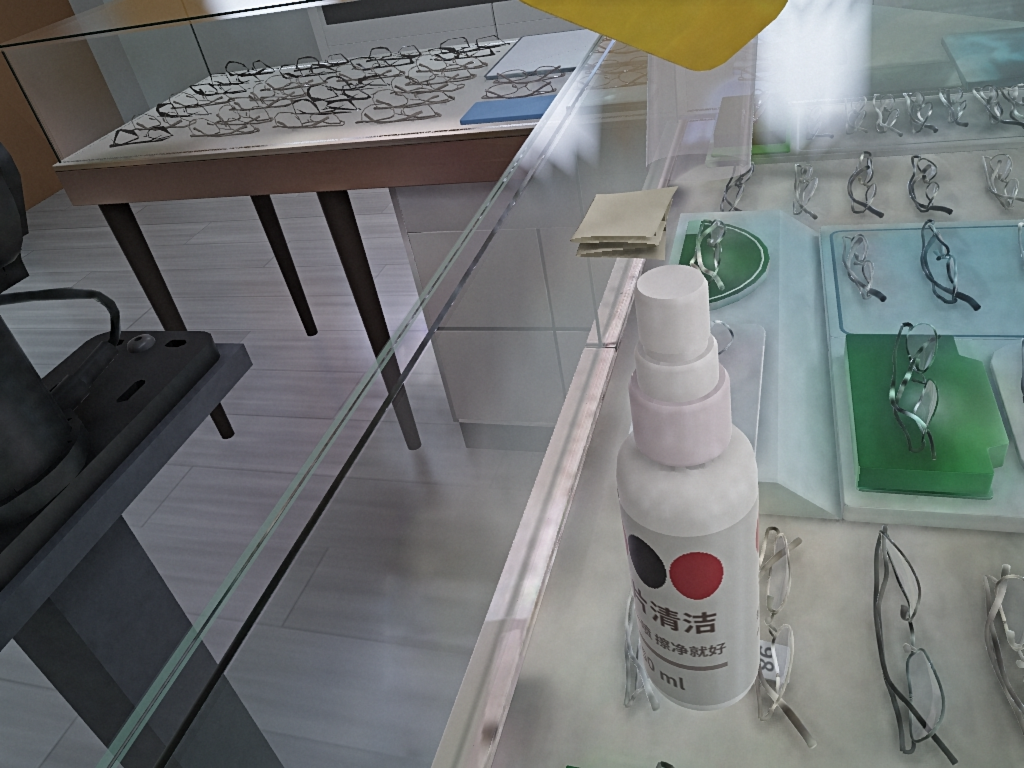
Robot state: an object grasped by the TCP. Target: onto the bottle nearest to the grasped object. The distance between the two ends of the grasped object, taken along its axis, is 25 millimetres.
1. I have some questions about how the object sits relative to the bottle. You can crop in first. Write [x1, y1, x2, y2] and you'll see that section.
[510, 0, 910, 400]
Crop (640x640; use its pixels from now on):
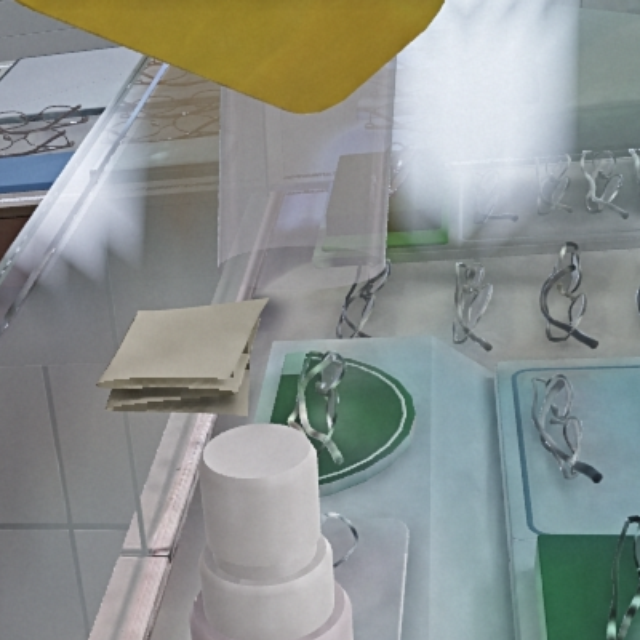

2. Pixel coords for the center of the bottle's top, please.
(256, 449)

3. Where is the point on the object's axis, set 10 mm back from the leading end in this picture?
(303, 163)

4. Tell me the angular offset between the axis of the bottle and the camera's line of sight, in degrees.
60

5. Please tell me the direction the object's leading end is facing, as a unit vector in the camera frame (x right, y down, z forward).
[0.08, 0.87, 0.49]

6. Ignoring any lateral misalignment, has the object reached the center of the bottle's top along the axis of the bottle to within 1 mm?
No

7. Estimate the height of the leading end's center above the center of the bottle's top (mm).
19.2

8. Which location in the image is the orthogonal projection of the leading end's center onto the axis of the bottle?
(244, 282)

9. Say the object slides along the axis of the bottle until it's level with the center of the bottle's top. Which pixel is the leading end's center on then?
(307, 434)

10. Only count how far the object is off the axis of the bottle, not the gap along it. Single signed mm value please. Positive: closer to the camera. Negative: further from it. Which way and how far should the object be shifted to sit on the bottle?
2.3

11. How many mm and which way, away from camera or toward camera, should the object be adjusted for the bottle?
2.3 mm toward the camera.

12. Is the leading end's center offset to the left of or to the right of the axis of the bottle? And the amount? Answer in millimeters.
5.5 mm right

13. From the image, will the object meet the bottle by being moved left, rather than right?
Yes

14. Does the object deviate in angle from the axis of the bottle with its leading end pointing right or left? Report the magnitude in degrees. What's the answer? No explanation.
5 deg left

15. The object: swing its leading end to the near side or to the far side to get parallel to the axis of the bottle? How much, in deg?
7 deg to the far side

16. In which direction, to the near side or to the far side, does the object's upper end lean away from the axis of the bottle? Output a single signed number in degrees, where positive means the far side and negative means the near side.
7
